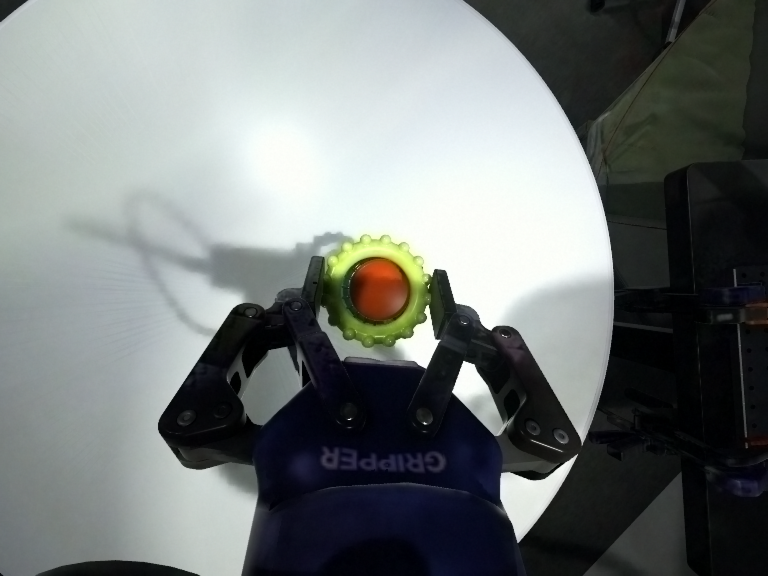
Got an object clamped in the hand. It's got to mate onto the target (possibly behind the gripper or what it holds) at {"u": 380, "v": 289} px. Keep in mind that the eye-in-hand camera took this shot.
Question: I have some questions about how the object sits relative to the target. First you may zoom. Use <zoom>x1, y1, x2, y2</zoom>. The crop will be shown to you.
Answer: <zoom>290, 260, 460, 430</zoom>
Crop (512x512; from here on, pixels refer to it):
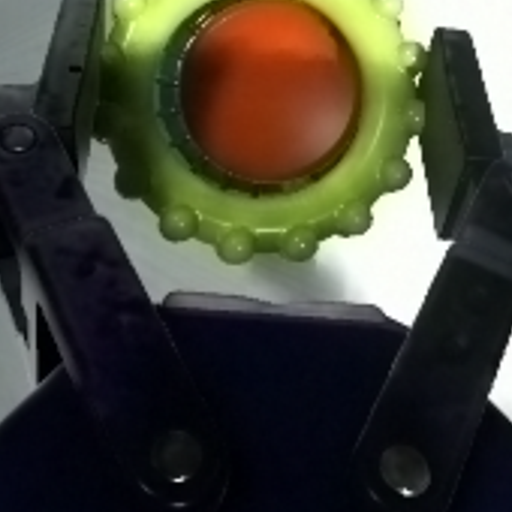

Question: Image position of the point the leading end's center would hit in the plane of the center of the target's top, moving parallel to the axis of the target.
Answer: (256, 97)

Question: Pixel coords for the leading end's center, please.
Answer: (256, 98)

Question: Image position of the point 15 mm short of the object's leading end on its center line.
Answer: (264, 87)

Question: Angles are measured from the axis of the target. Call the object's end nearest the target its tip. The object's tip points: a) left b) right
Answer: a

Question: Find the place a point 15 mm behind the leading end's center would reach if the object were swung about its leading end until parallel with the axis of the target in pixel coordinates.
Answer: (255, 98)

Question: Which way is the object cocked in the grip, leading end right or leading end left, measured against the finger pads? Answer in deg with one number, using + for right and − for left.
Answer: 0

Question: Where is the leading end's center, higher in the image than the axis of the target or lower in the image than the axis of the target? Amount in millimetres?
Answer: Lower, 1.6 mm

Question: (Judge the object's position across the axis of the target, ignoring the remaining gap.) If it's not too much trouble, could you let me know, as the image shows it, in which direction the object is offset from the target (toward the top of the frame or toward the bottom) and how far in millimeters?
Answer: Toward the bottom of the frame, 1.6 mm

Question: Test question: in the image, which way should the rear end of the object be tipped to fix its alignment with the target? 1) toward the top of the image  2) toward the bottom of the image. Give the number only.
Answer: 2

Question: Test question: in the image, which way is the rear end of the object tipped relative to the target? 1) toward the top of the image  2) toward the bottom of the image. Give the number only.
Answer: 1

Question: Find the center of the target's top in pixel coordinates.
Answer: (271, 90)

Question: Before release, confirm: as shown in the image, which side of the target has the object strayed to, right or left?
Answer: Left

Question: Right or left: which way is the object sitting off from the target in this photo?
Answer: left

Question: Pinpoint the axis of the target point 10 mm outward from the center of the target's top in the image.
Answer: (271, 90)
